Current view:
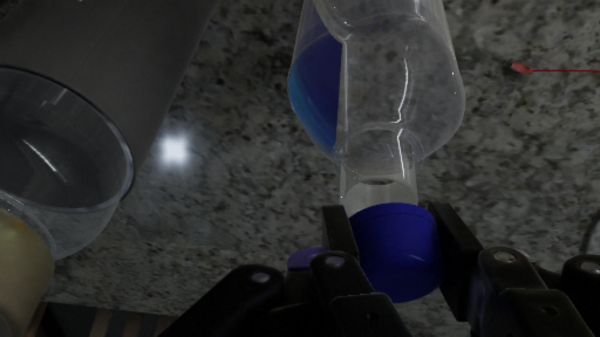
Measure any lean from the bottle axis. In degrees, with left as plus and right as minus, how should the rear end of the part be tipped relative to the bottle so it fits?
+6°

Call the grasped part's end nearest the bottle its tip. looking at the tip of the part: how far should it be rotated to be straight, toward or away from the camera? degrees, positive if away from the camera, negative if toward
+7°

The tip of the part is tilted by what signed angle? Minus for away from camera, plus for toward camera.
+7°

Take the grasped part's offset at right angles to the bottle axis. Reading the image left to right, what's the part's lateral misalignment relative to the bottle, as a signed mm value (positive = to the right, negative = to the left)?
+2.8 mm

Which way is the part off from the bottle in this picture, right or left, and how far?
Right, 2.8 mm

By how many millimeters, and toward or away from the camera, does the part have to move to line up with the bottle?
4.9 mm toward the camera.

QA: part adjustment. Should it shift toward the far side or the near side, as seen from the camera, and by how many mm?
Near side, 4.9 mm
